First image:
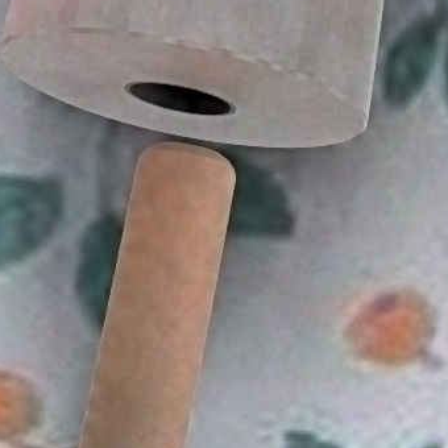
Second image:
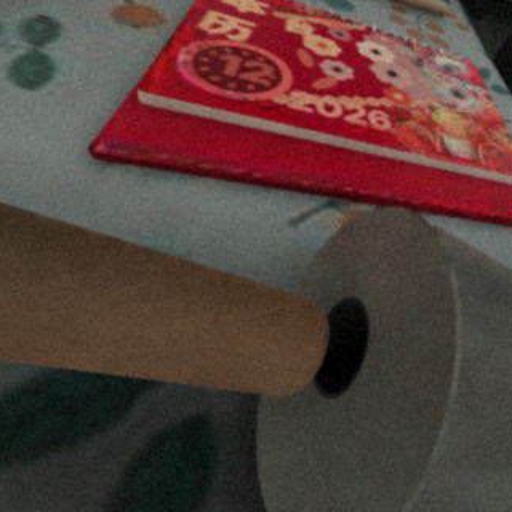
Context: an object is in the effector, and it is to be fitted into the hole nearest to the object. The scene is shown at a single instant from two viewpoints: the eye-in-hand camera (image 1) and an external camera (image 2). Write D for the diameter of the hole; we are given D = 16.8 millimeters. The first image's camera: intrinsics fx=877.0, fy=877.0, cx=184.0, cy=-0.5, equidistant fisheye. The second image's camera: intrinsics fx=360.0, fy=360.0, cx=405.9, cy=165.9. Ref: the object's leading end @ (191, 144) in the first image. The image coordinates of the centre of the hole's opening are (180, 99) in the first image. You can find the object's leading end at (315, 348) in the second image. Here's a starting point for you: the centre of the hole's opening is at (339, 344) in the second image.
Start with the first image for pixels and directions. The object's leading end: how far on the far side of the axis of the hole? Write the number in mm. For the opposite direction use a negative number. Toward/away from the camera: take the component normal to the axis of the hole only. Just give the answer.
-2.7
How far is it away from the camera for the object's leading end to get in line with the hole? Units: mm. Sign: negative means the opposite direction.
2.7
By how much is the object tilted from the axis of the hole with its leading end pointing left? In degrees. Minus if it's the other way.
1
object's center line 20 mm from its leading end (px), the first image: (167, 270)
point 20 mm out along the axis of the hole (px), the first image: (154, 220)
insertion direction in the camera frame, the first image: [0.20, -0.92, 0.34]
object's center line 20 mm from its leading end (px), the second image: (203, 323)
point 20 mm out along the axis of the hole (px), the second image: (245, 320)
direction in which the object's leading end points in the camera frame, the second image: [0.70, 0.46, 0.54]
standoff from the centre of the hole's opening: 7.4 mm
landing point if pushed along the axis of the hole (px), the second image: (348, 356)
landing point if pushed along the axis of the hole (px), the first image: (200, 99)
